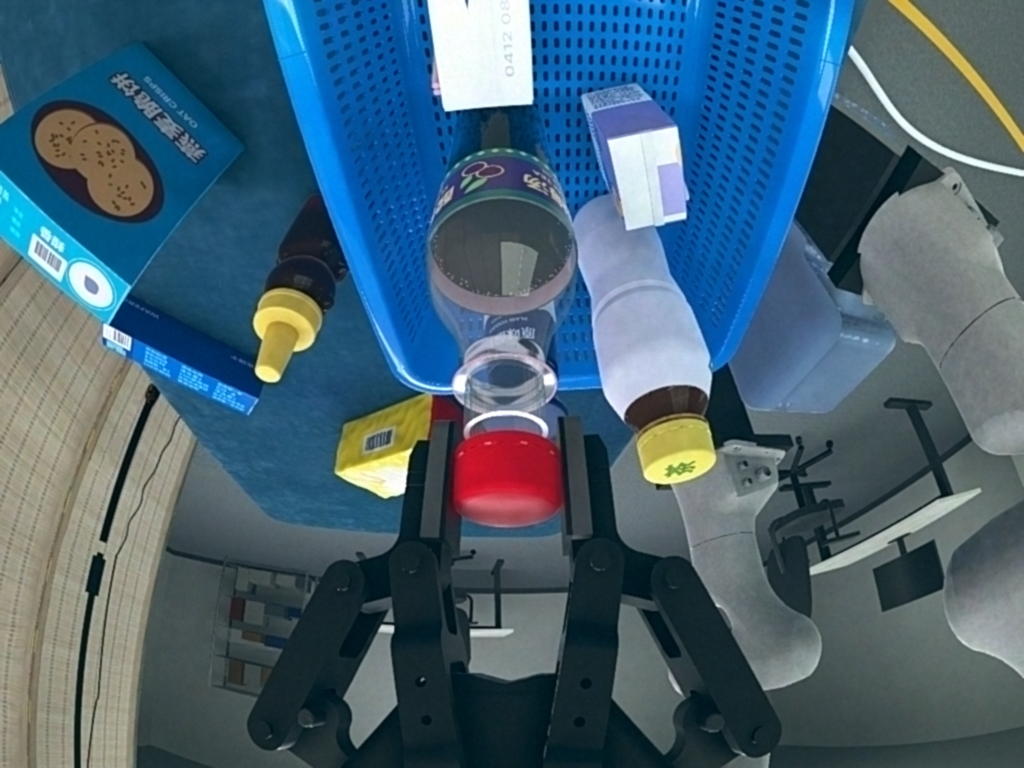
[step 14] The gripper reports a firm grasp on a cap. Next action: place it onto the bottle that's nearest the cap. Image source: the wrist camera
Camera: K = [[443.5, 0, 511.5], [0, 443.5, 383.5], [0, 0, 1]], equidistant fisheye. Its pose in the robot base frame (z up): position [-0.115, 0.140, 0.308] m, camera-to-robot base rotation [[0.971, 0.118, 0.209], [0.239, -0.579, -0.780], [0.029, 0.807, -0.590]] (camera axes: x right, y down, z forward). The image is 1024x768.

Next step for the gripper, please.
Move the cap 3 mm to the near side. Then slide it straight on.
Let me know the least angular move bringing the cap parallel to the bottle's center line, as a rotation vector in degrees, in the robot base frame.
[2, 2, 0]
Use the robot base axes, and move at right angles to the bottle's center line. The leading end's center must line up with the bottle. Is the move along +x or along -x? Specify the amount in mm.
-x, 1 mm
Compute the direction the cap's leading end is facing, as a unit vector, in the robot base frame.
[0.03, -0.03, -1.00]
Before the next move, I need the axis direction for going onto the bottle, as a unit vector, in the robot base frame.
[0.00, 0.00, -1.00]
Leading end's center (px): (507, 457)
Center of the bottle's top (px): (505, 433)
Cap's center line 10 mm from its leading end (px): (507, 488)
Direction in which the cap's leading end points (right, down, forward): [-0.01, -0.79, 0.62]
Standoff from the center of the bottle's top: 6 mm
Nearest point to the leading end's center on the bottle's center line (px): (506, 452)
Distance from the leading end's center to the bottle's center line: 3 mm
